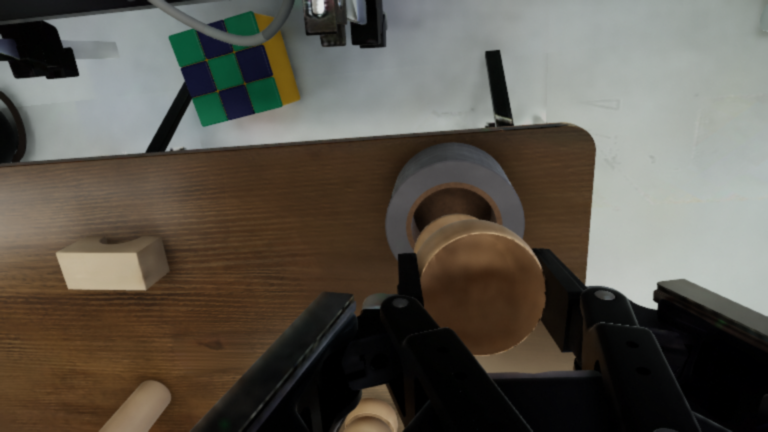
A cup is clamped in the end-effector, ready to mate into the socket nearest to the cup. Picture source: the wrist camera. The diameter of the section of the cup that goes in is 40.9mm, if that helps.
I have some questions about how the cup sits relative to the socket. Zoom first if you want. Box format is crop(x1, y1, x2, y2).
crop(300, 110, 570, 380)
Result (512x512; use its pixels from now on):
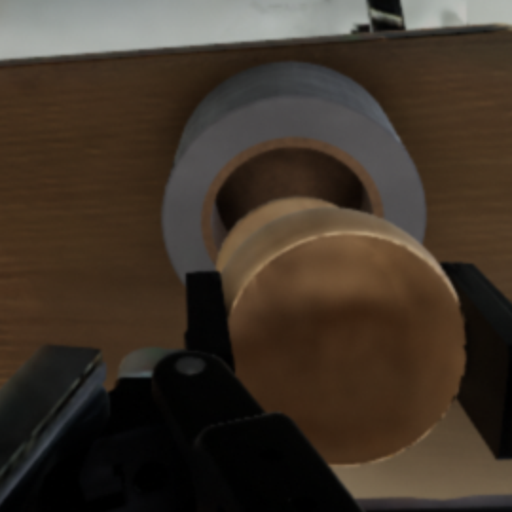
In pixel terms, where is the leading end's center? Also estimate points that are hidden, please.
(295, 275)
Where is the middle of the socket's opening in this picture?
(291, 223)
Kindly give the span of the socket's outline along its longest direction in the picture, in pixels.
163 px
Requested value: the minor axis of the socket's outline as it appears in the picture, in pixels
148 px
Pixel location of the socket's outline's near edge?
(283, 147)
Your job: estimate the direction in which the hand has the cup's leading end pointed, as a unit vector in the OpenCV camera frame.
[0.01, -0.15, 0.99]
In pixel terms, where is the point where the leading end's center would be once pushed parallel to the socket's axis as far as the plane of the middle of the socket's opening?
(290, 224)
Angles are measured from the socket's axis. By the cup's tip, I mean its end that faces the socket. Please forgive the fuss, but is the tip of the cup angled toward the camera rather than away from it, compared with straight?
No
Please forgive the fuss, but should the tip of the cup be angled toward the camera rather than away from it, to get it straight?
Yes
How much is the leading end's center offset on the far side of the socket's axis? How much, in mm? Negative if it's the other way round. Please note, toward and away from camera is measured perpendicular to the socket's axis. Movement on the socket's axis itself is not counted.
0.1
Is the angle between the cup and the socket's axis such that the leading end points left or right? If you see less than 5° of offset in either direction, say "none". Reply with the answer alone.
left
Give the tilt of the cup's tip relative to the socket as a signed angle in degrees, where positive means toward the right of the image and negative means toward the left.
-7°
